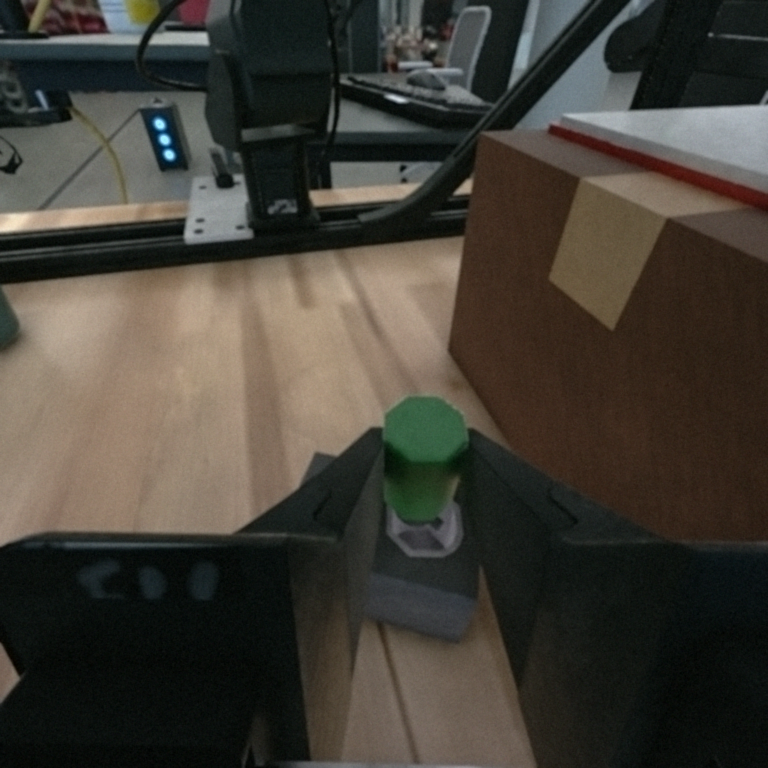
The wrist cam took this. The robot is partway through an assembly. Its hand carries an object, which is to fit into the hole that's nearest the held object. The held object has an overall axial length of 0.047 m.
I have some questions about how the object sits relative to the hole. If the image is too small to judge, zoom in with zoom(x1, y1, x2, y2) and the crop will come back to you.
zoom(310, 340, 560, 590)
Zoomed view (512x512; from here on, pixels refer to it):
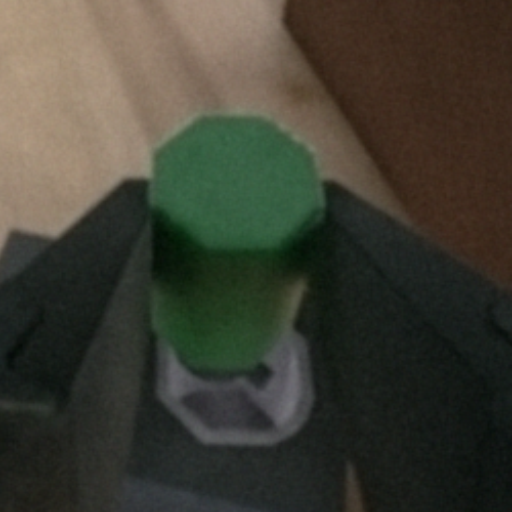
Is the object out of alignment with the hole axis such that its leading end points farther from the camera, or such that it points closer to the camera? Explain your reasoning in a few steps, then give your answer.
Leading end at x=214, y=345
30 mm back along its center line: x=226, y=248
If it were straight, that would be at x=228, y=229
The difference has a component of 18.8 px closer to the camera
At about 5.97 px/mm, that's 18.8 / 5.97 = 3.1 mm
Its top leans asin(3.1 / 30) = 6° that way, so its leading end points farther from the camera
=> Farther
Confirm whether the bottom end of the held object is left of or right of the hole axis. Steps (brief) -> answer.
Leading end at x=214, y=345, hole at x=233, y=367
Gap along the axis ≈ 3.3 mm
Pushed straight in, it lands at x=213, y=355
Its miss has a component of 21.3 px left
Scale that way ≈ 6.2 px/mm
Offset = 21.3 / 6.2 = 3.4 mm
=> Left
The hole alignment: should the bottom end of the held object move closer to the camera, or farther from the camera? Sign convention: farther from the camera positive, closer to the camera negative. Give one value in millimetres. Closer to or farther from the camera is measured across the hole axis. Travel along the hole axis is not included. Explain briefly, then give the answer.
Leading end at x=214, y=345, hole at x=233, y=367
Gap along the axis ≈ 3.3 mm
Pushed straight in, it lands at x=213, y=355
Its miss has a component of 8.2 px farther from the camera
Scale that way ≈ 5.61 px/mm
Offset = 8.2 / 5.61 = 1.5 mm
=> -1.5
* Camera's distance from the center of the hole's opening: 14.0 cm
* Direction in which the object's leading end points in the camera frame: [0.00, 0.66, 0.75]
